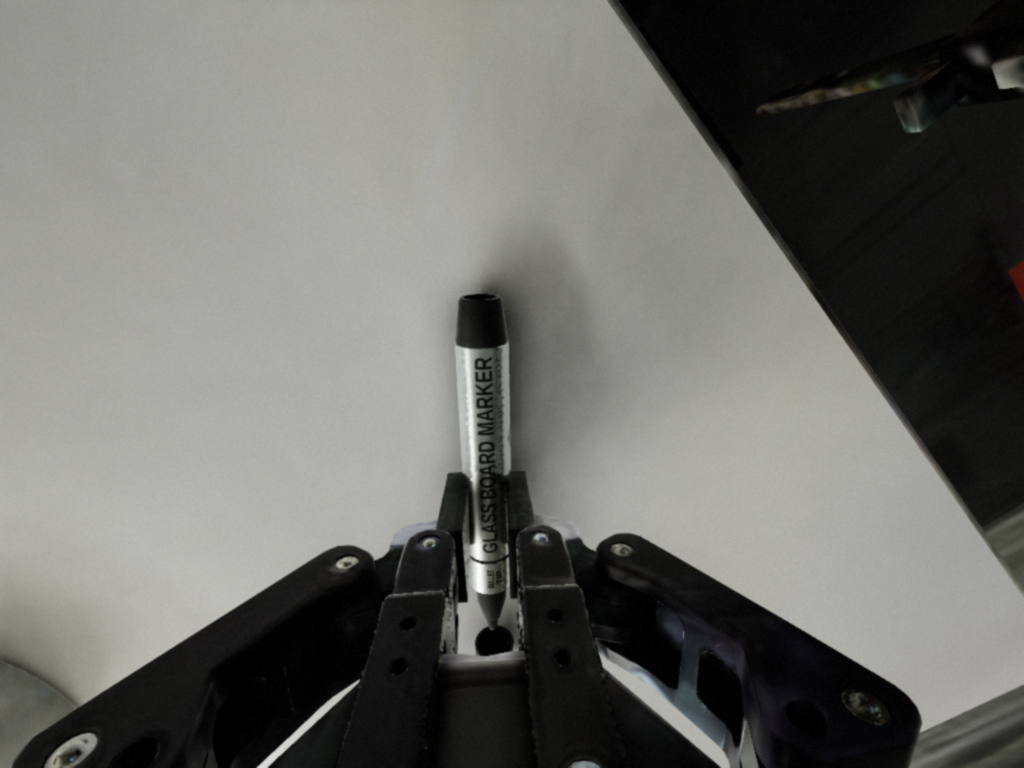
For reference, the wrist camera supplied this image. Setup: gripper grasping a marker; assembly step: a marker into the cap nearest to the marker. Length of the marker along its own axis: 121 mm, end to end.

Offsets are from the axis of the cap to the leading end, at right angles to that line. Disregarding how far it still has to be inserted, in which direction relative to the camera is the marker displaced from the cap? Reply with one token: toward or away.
toward

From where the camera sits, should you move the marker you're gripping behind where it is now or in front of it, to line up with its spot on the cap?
Behind

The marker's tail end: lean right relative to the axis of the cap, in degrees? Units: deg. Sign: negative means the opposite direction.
+0.5

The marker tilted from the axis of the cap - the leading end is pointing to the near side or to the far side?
Near side

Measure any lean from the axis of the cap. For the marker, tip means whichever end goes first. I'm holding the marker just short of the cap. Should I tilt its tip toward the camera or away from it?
Away from the camera.

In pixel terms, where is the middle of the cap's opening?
(494, 642)

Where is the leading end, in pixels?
(492, 628)

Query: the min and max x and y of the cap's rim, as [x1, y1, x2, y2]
[477, 627, 511, 658]

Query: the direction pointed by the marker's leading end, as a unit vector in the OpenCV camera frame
[0.01, 0.94, 0.35]

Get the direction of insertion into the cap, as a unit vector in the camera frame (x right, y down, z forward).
[0.02, 0.92, 0.40]

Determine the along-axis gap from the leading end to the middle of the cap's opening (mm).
17.7

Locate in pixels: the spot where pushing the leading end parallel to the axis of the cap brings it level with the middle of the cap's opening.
(494, 661)

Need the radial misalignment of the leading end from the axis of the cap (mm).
8.2
